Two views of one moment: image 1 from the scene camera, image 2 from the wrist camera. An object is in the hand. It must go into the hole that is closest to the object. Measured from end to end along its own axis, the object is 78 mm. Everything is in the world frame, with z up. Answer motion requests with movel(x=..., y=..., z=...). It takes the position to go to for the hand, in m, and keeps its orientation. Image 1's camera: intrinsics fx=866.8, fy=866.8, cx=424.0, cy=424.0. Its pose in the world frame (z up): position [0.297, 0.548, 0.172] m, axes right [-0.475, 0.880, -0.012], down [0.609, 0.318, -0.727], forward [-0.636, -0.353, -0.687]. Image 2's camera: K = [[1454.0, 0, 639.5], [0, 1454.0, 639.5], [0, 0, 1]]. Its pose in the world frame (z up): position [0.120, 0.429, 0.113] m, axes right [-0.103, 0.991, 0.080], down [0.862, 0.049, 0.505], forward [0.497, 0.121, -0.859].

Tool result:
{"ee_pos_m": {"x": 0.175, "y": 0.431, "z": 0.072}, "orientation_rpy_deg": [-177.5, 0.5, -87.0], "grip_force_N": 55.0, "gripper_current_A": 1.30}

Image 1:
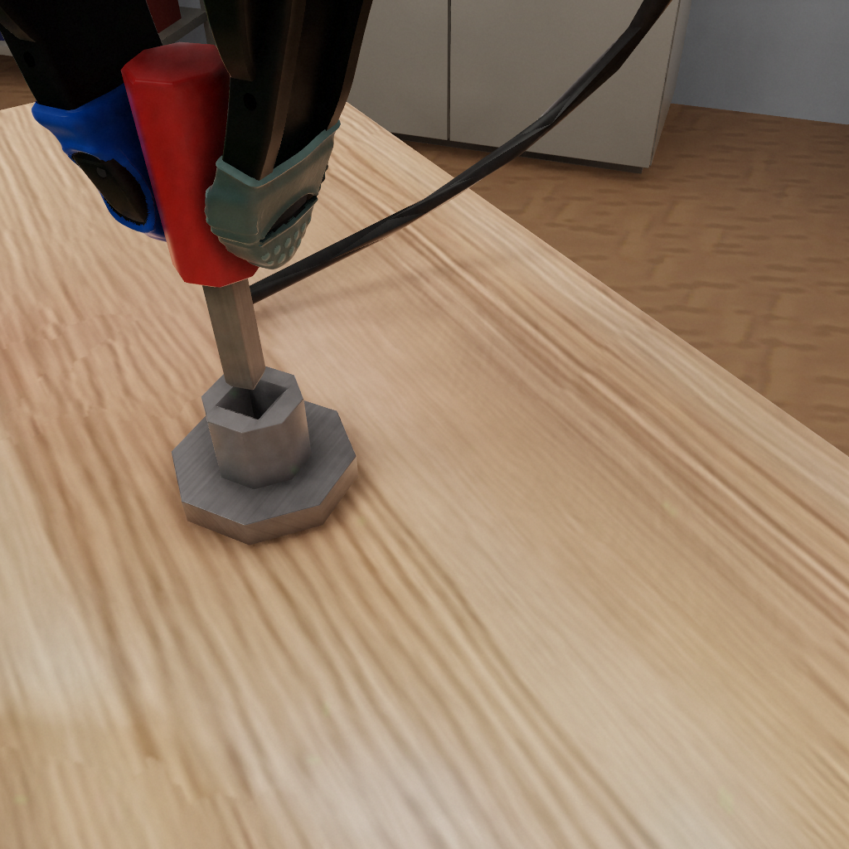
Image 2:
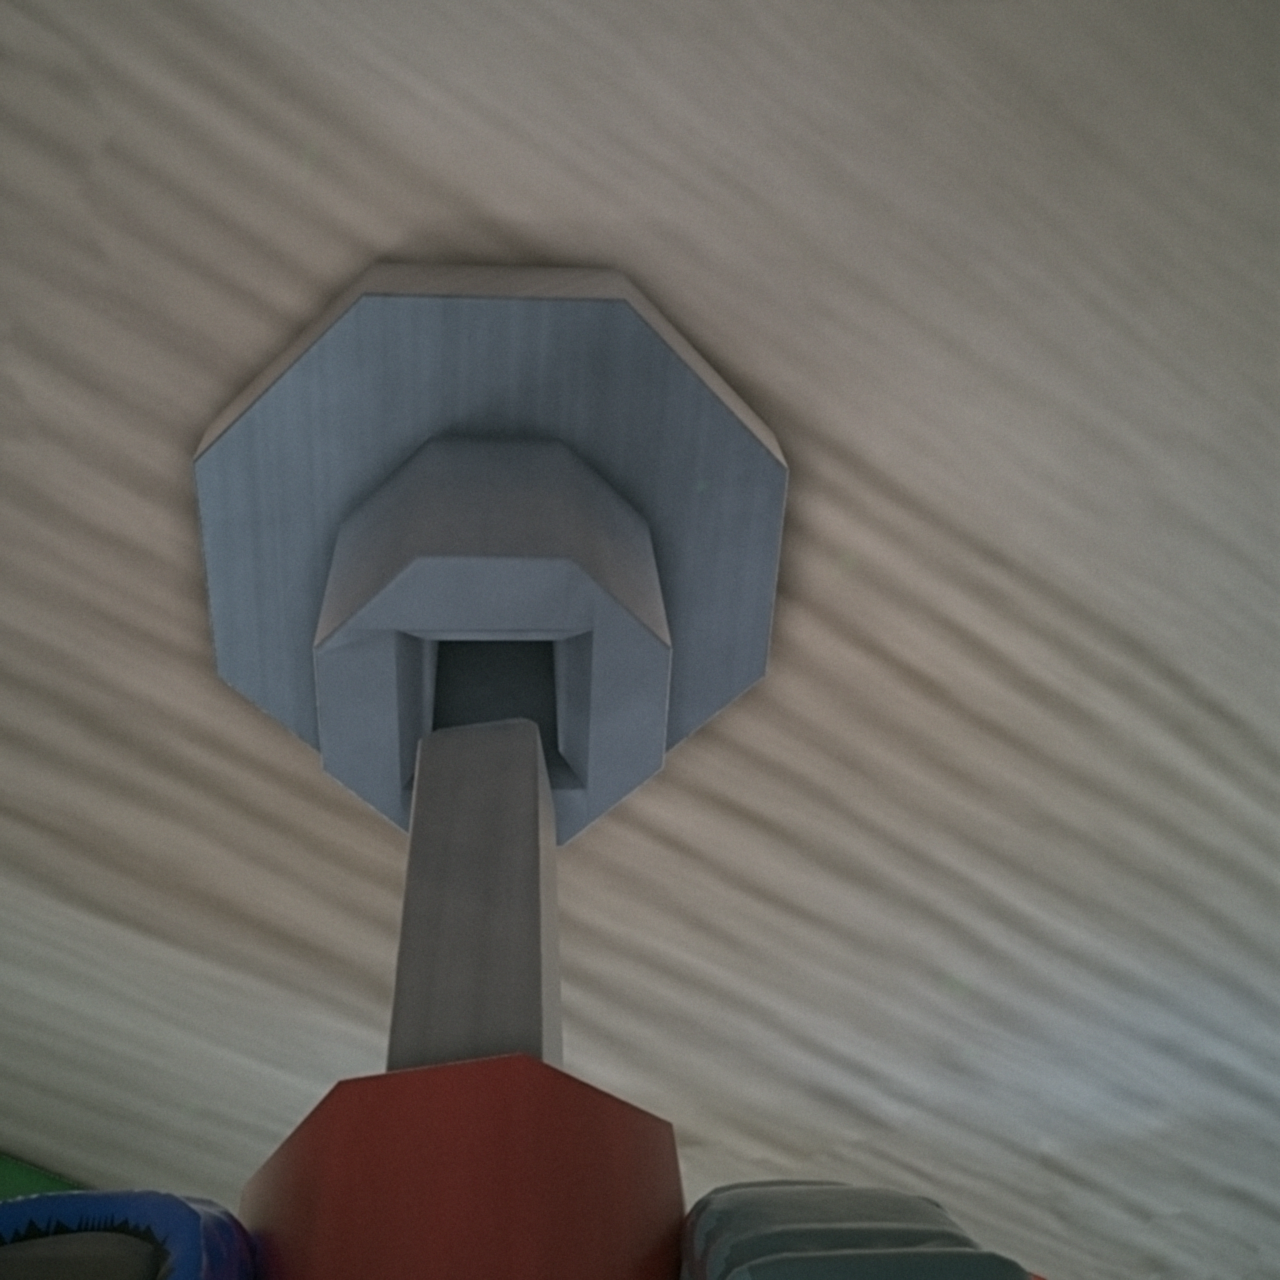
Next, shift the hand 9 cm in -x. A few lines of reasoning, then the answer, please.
Now at {"x": 0.175, "y": 0.431, "z": 0.072}
Move by {"x": -0.090, "y": 0.000, "z": 0.000}
x: 0.175 - 0.090 = 0.085
y: 0.431 + 0.000 = 0.431
z: 0.072 + 0.000 = 0.072
So: movel(x=0.085, y=0.431, z=0.072)
